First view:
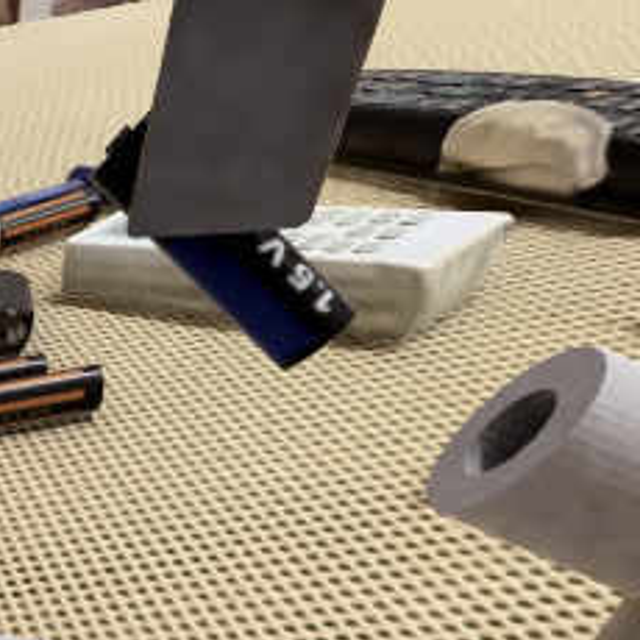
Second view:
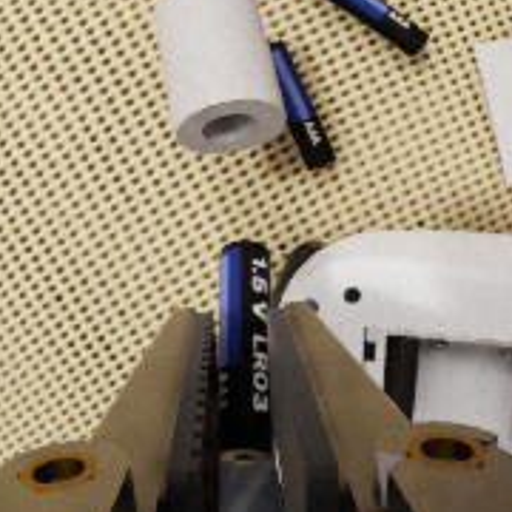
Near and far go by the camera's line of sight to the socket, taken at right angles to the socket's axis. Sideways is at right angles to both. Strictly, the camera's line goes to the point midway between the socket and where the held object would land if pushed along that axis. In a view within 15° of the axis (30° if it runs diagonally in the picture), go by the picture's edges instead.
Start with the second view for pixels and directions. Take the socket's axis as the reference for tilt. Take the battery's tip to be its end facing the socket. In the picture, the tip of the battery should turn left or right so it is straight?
left
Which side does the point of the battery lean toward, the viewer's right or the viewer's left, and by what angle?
The viewer's right, 9°
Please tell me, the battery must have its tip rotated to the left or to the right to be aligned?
To the left.
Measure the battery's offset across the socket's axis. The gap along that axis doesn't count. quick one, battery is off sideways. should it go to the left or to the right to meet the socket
to the right
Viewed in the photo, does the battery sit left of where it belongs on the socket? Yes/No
Yes
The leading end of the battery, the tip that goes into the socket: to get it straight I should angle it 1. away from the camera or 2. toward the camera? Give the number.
2
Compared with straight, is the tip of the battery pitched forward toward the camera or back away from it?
The tip is pitched back away from the camera.
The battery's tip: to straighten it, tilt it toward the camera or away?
Toward, by 15°.
